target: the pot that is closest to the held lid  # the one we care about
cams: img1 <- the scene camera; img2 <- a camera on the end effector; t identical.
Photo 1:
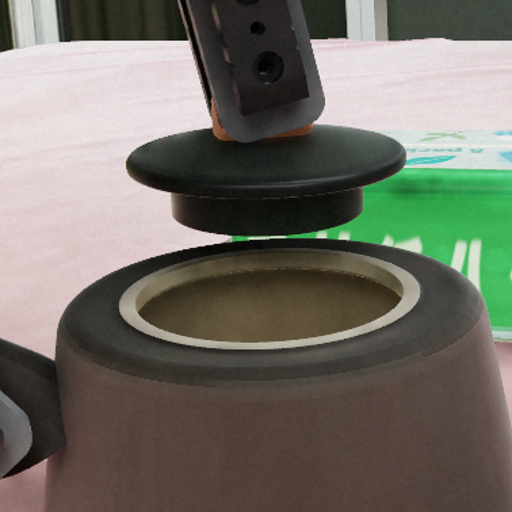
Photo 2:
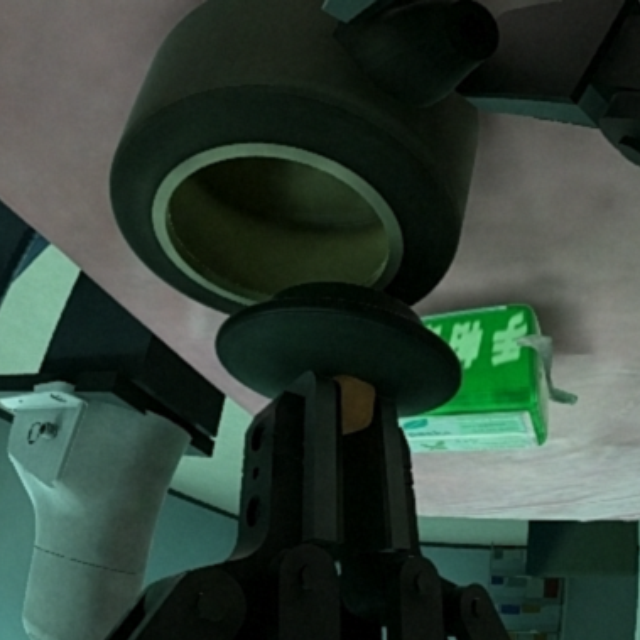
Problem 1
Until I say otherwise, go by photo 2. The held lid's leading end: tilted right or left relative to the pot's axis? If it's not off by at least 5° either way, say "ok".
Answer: ok
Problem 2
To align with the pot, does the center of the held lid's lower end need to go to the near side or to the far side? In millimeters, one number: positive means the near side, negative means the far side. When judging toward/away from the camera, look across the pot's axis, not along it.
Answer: 16
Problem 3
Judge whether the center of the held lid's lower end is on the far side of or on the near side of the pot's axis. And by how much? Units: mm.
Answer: Far side, 16 mm
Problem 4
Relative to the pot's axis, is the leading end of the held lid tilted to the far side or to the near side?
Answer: Near side
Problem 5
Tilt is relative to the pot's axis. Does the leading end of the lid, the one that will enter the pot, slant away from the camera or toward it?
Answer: toward
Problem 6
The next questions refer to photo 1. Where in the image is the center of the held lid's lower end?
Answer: (266, 210)
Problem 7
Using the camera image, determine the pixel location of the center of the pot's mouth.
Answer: (268, 292)
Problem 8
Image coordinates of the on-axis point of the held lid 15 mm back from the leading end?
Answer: (264, 143)
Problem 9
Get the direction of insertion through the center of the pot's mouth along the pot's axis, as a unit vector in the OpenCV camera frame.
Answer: [0.08, 0.97, 0.24]
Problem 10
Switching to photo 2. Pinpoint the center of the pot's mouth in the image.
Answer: (274, 244)
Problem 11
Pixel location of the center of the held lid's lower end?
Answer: (343, 329)
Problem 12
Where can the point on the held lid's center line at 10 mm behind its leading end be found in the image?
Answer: (338, 364)
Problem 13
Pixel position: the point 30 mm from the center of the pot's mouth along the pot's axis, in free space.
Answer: (246, 355)
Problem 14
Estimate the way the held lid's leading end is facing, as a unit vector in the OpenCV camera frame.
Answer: [0.16, -0.93, 0.34]
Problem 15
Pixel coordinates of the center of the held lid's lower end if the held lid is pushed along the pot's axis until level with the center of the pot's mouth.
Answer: (348, 297)
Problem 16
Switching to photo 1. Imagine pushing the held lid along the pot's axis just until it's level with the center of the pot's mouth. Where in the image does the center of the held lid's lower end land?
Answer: (269, 253)
